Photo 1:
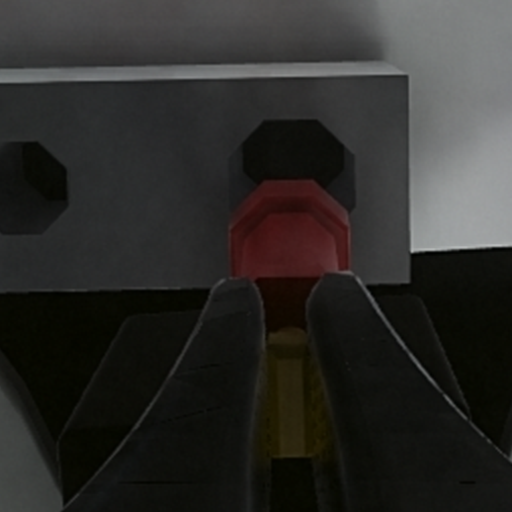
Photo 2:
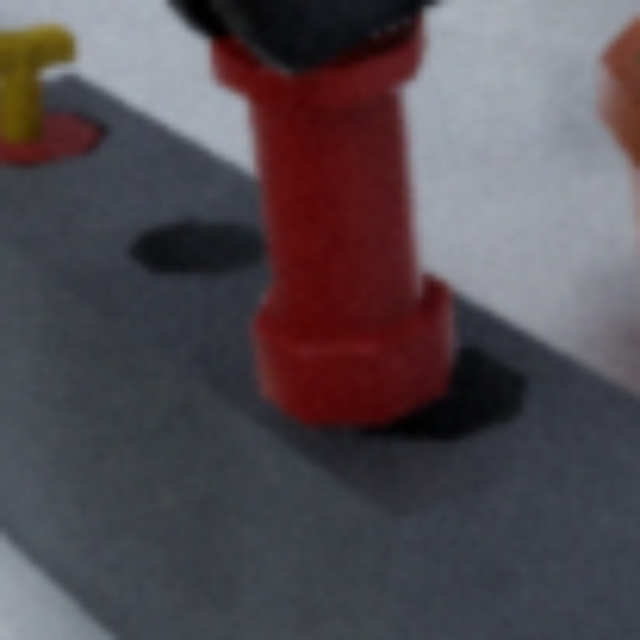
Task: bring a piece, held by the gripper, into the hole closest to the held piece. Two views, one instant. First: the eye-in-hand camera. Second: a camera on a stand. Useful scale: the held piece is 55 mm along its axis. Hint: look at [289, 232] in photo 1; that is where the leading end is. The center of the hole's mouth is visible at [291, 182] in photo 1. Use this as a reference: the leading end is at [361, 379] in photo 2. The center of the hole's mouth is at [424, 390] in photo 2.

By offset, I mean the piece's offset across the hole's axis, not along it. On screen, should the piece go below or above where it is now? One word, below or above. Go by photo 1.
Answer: above
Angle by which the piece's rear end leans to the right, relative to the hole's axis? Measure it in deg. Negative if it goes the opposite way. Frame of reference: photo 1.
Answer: 1
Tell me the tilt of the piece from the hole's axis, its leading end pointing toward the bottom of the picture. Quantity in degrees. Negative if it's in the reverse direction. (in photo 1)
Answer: -8
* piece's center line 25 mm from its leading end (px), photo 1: [290, 295]
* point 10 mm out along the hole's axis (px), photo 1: [291, 193]
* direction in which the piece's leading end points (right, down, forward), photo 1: [-0.02, -0.25, 0.97]
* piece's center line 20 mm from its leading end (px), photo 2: [340, 212]
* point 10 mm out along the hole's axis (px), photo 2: [426, 306]
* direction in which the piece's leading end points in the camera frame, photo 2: [0.01, 0.89, 0.45]
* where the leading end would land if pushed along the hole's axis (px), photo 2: [361, 409]
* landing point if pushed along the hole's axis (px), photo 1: [289, 227]
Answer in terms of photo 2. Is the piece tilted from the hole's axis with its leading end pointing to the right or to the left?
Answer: right
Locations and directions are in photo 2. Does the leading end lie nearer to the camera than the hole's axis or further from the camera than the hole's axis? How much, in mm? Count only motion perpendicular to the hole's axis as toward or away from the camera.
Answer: 4.1 mm nearer
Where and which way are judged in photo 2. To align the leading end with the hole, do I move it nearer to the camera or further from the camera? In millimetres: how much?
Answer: 4.1 mm further
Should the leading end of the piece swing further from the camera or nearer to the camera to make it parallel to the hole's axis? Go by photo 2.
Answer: nearer
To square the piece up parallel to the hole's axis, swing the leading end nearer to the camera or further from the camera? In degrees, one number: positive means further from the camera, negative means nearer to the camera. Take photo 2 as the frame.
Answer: -5
